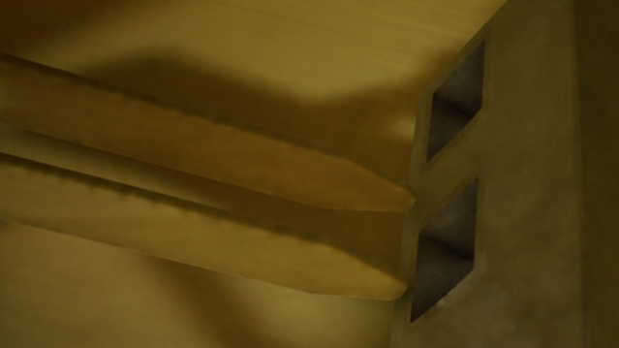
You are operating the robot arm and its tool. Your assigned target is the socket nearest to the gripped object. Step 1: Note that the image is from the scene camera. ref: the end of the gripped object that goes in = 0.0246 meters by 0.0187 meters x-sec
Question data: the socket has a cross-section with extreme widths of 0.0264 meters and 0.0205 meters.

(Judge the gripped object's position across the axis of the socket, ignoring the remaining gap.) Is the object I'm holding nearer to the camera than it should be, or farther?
It's farther than it should be.
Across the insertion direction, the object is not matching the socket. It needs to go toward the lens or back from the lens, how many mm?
Toward the lens, 12.9 mm.
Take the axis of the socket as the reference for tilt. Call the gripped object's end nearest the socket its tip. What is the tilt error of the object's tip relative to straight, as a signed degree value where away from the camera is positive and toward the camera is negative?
-7°
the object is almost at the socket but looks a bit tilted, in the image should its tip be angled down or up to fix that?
its tip should be angled down.
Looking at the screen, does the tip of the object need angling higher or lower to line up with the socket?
Lower
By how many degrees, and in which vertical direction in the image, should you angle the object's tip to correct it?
13° down
